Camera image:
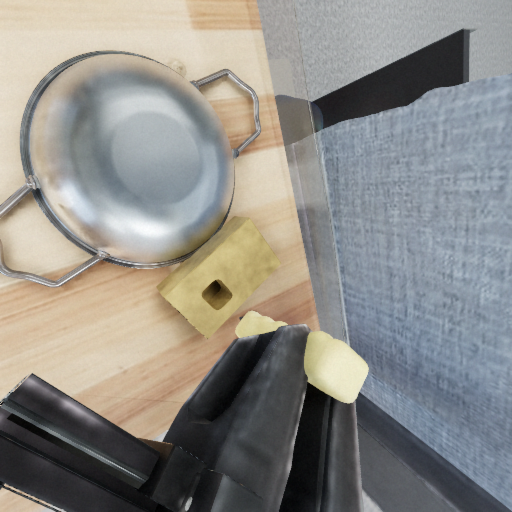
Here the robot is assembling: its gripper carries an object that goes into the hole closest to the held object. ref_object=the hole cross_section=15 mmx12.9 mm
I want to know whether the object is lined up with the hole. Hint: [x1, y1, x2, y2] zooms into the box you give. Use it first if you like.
[140, 250, 340, 450]
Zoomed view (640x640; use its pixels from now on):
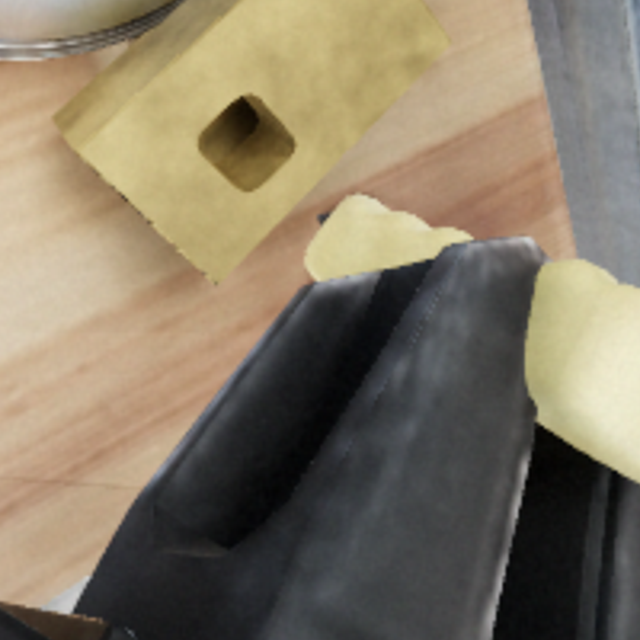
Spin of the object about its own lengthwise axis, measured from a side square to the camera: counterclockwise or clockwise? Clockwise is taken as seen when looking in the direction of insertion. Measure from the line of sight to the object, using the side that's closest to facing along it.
clockwise
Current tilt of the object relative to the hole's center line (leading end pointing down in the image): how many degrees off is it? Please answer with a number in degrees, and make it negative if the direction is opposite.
13
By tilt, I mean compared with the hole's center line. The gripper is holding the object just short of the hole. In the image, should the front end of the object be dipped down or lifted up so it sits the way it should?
up
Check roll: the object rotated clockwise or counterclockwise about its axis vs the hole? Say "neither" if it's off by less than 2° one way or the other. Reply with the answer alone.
counterclockwise
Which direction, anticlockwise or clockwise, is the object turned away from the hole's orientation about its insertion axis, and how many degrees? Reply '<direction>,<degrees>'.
anticlockwise,8
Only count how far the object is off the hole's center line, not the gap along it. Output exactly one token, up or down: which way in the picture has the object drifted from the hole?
down
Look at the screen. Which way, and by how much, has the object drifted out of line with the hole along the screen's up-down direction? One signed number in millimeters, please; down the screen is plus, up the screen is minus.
+4 mm
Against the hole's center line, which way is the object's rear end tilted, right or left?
left
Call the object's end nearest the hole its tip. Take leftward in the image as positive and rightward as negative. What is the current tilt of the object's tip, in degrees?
-4°
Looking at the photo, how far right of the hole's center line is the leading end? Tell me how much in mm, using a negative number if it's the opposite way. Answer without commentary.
1
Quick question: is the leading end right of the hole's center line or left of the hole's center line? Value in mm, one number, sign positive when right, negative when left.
1
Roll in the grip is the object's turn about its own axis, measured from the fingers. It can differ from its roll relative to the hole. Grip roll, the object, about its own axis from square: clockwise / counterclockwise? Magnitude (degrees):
counterclockwise, 3°
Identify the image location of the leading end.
(357, 252)
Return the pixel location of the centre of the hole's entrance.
(247, 144)
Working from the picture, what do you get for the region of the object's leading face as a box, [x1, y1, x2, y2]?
[293, 185, 417, 318]
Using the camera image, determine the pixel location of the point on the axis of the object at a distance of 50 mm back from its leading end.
(629, 376)
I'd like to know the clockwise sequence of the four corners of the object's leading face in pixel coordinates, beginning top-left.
(343, 185), (417, 244), (371, 318), (293, 260)
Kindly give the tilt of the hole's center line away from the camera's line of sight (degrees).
28°
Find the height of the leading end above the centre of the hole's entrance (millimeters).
36 mm
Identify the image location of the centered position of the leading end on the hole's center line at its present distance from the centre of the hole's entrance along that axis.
(353, 225)
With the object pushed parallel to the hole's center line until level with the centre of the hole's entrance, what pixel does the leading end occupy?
(251, 165)
